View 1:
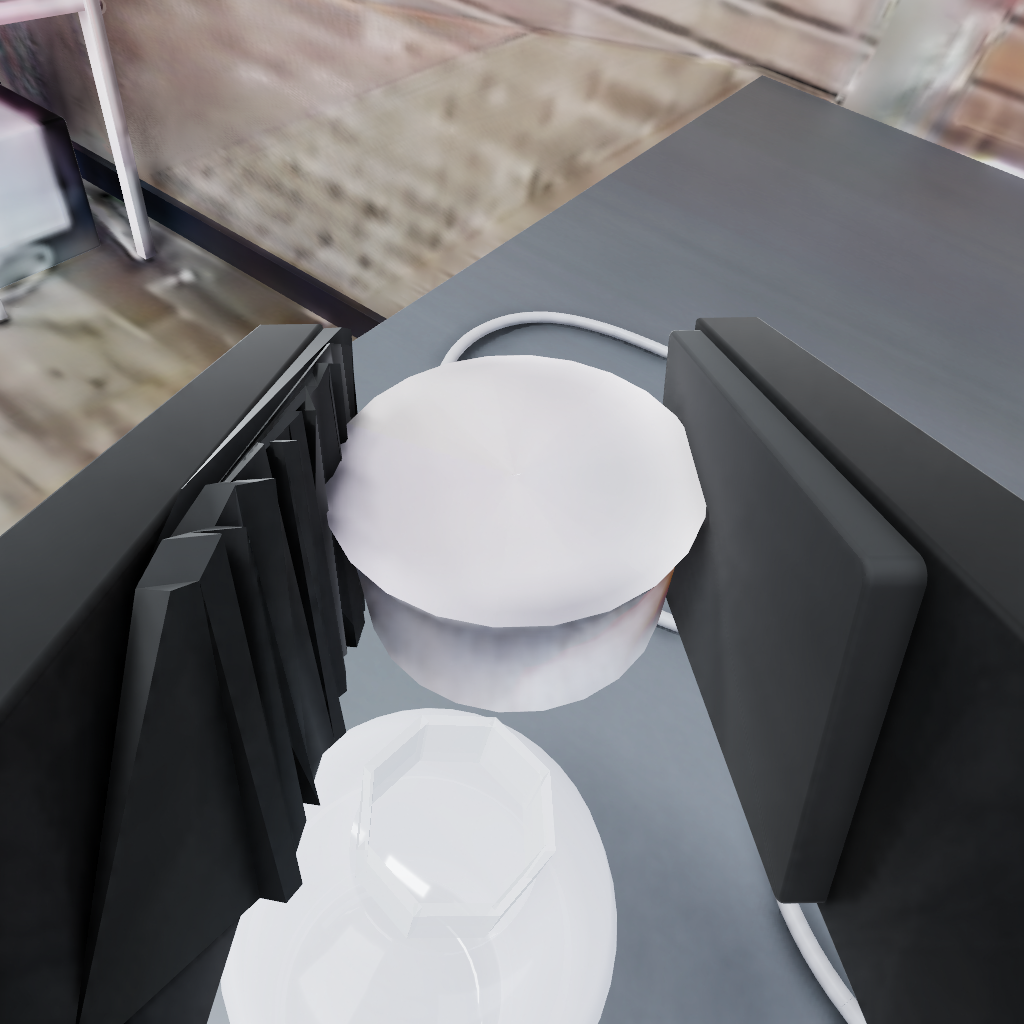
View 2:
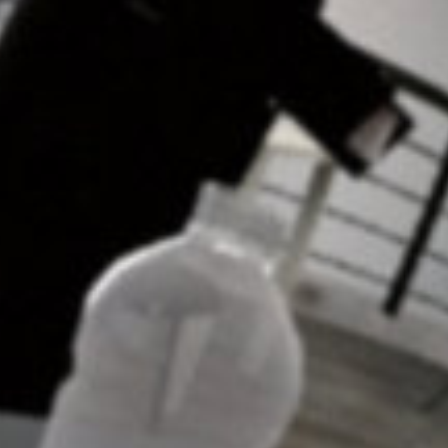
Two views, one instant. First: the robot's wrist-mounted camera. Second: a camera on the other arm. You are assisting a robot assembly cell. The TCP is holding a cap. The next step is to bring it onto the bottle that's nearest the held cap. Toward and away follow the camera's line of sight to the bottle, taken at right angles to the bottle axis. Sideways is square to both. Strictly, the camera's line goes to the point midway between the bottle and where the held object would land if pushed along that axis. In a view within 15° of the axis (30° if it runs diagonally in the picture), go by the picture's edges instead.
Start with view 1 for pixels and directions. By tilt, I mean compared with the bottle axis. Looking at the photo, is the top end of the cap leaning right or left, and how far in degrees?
Left, 9.9°

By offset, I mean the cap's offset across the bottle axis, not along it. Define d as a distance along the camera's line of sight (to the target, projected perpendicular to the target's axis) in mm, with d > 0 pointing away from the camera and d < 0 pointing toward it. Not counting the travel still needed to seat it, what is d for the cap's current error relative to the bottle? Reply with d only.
14.3

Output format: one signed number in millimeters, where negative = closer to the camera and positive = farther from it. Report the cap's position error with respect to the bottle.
14.3

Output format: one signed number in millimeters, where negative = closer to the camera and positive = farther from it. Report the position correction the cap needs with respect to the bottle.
-14.3
